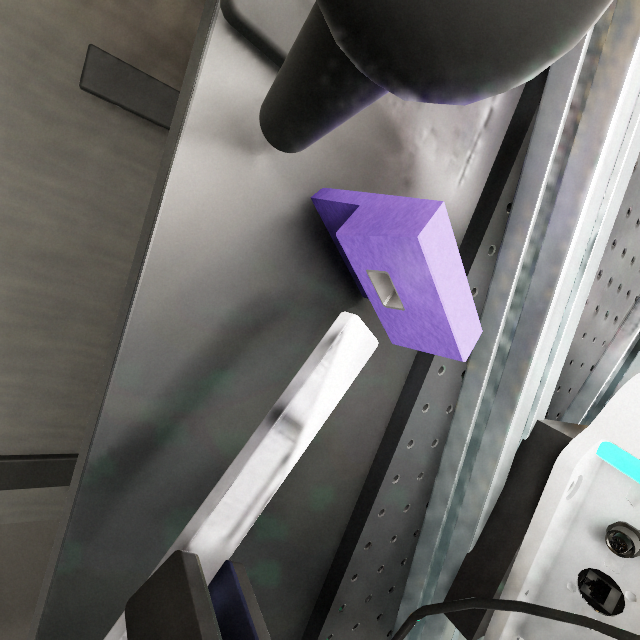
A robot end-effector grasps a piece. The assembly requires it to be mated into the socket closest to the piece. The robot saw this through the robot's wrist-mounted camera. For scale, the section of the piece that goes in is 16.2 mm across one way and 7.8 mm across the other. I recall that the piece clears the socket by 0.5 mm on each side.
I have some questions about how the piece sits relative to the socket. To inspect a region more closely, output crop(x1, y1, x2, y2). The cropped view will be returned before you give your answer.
crop(180, 200, 460, 480)
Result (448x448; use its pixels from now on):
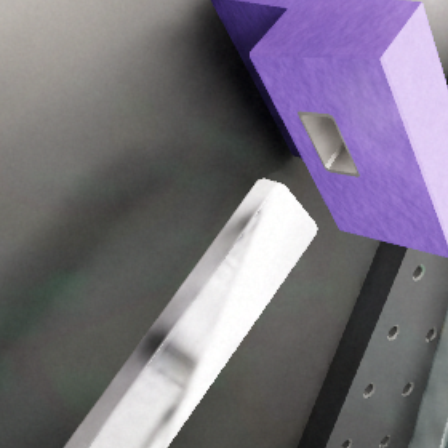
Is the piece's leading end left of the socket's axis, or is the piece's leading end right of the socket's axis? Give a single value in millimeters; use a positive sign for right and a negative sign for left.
0
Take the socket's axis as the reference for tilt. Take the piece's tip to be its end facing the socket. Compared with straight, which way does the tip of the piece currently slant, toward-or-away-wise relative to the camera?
Toward the camera
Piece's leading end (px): (291, 199)
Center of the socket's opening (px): (329, 144)
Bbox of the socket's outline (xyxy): [299, 114, 357, 174]
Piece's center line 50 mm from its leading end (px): (149, 397)
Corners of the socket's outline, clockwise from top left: (299, 114), (332, 117), (357, 174), (326, 168)
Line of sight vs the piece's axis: 76.0°
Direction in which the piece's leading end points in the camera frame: [0.59, -0.79, 0.19]
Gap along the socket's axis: 16 mm
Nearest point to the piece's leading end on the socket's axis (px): (290, 197)
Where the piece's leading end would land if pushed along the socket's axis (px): (330, 146)
